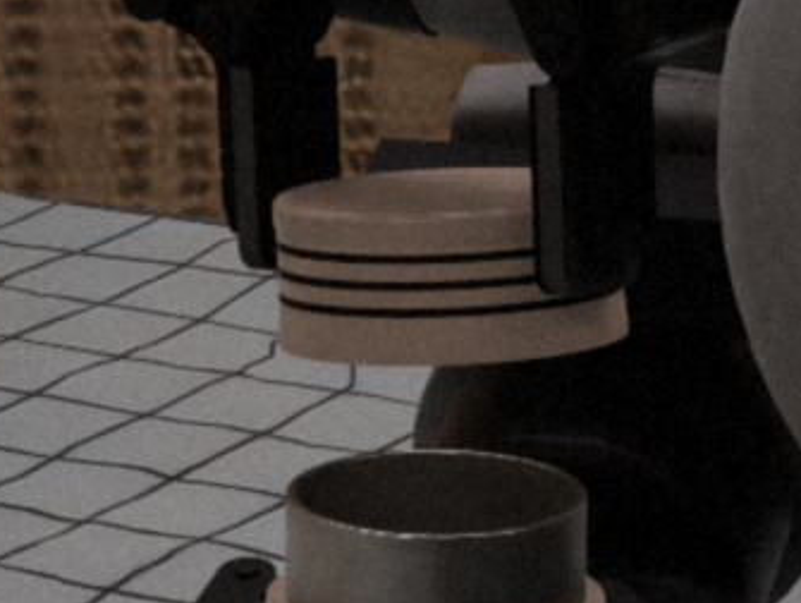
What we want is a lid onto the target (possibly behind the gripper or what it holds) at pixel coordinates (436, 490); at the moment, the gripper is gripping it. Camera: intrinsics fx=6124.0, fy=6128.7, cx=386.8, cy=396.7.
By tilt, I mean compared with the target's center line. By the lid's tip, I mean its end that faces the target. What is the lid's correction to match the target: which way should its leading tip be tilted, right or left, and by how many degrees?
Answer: Left, 3 degrees

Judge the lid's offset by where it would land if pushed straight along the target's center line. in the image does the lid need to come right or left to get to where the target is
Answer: left

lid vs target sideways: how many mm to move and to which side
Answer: 3 mm, left

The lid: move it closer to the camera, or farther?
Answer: Farther

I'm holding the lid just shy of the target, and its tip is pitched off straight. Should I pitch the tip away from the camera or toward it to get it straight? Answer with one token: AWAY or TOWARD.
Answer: AWAY

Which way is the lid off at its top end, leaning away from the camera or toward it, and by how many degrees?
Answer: Away from the camera, 7°
